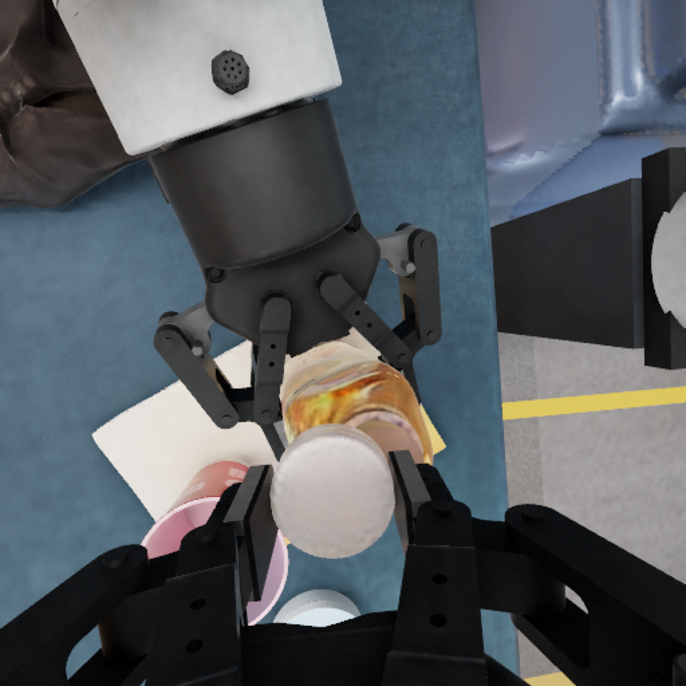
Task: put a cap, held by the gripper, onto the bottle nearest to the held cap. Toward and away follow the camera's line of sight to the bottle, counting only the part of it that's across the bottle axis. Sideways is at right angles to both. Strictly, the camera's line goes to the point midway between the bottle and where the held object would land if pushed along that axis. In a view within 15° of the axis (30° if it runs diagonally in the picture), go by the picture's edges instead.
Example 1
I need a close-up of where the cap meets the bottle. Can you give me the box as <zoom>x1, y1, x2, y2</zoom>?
<zoom>280, 290, 600, 610</zoom>
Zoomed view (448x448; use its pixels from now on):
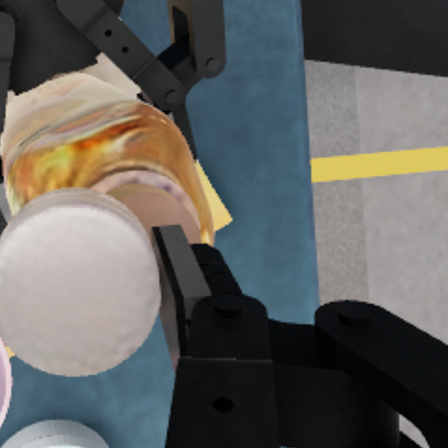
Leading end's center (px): (74, 265)
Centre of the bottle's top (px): (143, 254)
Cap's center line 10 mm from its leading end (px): (74, 281)
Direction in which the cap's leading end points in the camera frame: [-0.01, -0.06, 1.00]
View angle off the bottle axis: 25°
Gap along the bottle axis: 5.5 mm
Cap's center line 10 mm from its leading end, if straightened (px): (80, 281)
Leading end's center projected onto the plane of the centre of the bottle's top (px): (71, 256)
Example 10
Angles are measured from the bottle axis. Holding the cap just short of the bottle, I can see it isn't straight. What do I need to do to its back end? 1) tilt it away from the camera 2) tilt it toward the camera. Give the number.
1
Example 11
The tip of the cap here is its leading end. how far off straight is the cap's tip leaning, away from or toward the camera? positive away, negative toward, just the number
+5°
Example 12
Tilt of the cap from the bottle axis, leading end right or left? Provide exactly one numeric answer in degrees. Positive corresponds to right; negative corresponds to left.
+7
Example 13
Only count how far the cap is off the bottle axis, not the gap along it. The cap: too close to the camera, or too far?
Too close
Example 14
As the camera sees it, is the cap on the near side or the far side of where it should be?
the near side
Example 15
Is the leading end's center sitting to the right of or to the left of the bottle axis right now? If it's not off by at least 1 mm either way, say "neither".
Left
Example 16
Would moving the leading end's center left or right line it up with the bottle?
Right
